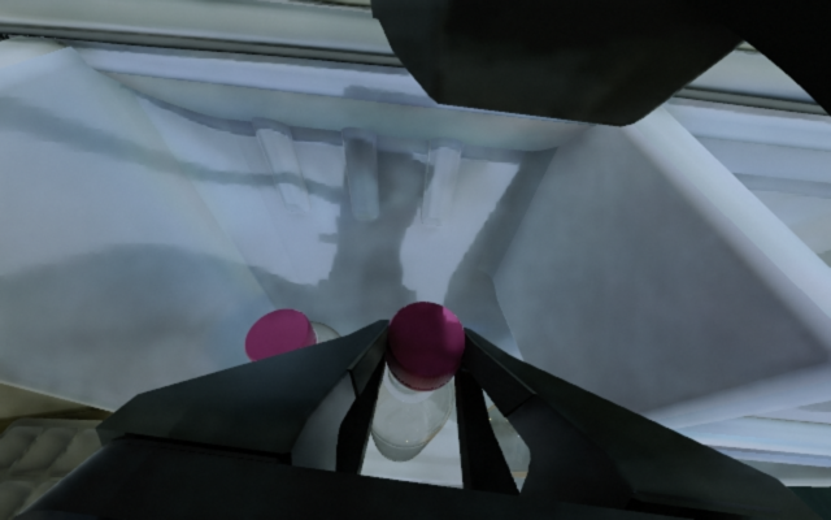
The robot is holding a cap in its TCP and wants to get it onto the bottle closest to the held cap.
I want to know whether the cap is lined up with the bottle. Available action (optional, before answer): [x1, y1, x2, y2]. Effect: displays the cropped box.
[320, 310, 460, 450]
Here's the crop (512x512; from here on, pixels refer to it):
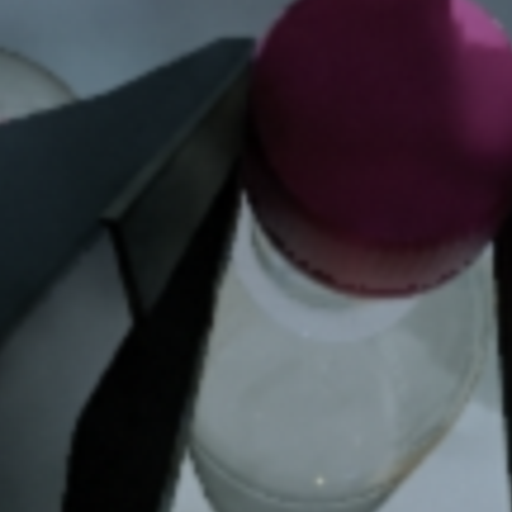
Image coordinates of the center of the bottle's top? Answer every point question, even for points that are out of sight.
(339, 196)
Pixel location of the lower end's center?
(375, 153)
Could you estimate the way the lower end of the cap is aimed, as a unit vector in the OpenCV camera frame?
[-0.09, 0.67, 0.74]
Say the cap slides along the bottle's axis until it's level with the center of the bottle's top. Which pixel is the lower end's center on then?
(355, 235)
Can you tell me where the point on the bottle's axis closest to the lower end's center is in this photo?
(355, 109)
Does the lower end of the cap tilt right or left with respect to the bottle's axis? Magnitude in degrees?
left, 1°
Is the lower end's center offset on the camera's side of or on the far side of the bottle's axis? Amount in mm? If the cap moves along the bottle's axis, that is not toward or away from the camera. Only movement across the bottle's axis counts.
camera's side, 5 mm
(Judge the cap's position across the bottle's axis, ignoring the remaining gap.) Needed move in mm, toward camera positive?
-5 mm
